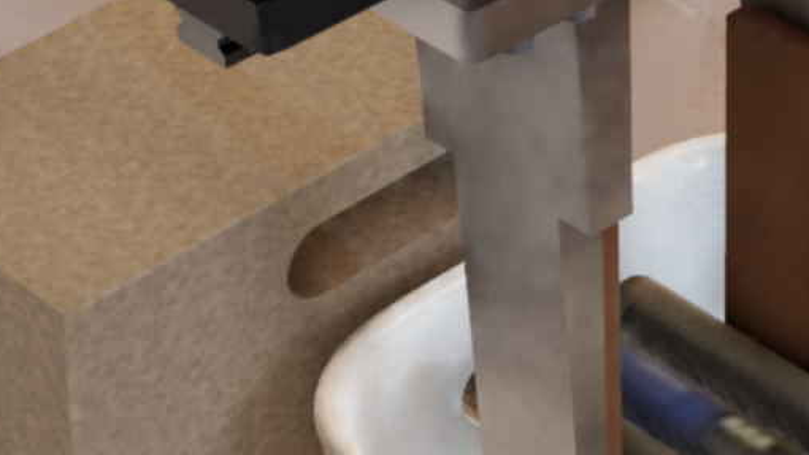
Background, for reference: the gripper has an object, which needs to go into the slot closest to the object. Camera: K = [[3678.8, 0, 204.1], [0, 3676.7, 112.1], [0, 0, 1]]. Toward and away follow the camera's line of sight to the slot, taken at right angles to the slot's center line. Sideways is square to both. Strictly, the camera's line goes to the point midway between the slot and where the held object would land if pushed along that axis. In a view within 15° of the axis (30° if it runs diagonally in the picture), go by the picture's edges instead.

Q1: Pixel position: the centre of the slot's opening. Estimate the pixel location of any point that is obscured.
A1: (389, 219)
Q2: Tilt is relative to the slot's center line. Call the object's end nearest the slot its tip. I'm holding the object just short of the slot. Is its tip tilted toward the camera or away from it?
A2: Away from the camera.
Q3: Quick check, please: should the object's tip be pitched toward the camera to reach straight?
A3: Yes
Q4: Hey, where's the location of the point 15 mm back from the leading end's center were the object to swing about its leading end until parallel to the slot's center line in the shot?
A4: (650, 406)
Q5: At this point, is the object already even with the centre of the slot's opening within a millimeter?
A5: No
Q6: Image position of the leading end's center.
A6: (558, 345)
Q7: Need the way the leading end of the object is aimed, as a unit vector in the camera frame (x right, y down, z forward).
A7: [-0.62, -0.39, 0.68]
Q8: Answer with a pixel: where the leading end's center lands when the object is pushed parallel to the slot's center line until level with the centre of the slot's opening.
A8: (423, 257)
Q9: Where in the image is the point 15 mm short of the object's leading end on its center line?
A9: (647, 401)
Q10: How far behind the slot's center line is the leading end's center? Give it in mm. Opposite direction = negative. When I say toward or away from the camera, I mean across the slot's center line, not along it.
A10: 10.3
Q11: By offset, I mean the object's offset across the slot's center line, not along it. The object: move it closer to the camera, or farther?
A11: Closer
